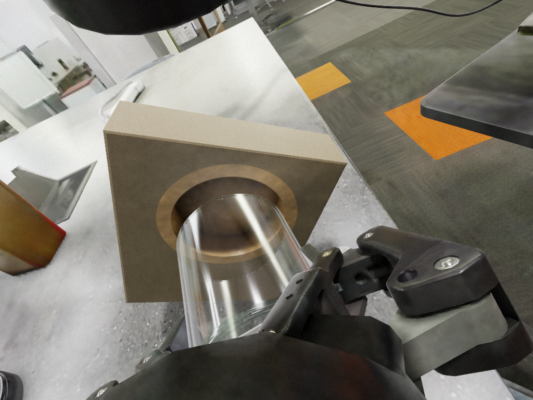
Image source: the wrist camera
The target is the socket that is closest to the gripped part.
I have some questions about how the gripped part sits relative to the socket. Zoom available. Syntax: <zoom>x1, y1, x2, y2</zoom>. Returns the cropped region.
<zoom>80, 120, 340, 380</zoom>
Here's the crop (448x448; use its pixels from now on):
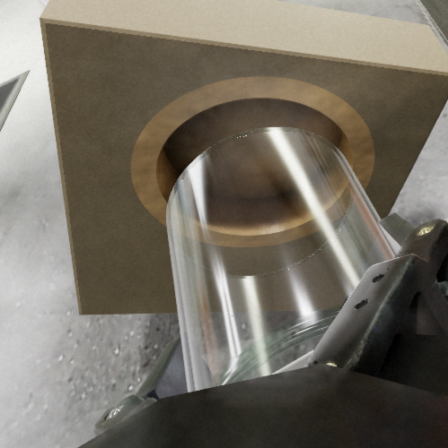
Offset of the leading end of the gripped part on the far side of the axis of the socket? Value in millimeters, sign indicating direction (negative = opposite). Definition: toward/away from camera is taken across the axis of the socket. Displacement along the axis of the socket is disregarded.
11.0
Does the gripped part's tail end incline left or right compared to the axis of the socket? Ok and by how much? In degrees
8.8° right
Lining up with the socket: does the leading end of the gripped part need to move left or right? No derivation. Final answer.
Left
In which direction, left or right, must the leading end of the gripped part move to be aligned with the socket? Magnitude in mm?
1.6 mm left
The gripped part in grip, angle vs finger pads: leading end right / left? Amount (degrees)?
0.9° right
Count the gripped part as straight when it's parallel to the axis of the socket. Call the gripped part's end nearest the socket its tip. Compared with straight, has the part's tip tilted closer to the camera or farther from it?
Farther from the camera.
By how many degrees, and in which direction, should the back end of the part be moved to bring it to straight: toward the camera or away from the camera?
9.6°, away from the camera
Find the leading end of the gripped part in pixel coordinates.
x=265, y=207
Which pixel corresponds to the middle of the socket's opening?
x=258, y=175
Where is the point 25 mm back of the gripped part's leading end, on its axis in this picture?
x=278, y=247
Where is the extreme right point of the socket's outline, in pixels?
x=353, y=165
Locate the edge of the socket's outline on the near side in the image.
x=251, y=97
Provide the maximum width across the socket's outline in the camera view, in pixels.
197
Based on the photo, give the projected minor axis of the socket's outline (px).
136
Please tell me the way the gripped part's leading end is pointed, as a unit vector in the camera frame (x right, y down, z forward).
[-0.31, -0.51, 0.80]
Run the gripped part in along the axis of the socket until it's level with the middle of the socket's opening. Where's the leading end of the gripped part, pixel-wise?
x=263, y=192
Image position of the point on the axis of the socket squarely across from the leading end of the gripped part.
x=259, y=190
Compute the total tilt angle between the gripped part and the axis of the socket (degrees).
13.0
